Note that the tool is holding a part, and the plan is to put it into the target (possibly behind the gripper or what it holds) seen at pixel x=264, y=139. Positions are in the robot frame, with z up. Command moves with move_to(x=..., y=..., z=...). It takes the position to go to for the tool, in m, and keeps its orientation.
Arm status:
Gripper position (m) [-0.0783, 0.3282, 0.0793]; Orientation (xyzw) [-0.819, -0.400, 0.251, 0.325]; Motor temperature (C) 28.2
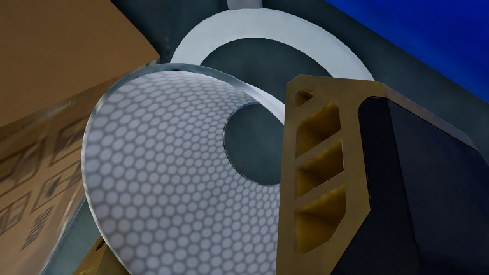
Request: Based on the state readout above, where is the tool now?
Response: [-0.0783, 0.3282, 0.0793]
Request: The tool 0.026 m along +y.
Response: move_to(x=-0.0783, y=0.3542, z=0.0793)
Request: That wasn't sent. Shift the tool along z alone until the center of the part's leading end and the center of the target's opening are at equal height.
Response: move_to(x=-0.0783, y=0.3282, z=0.0757)
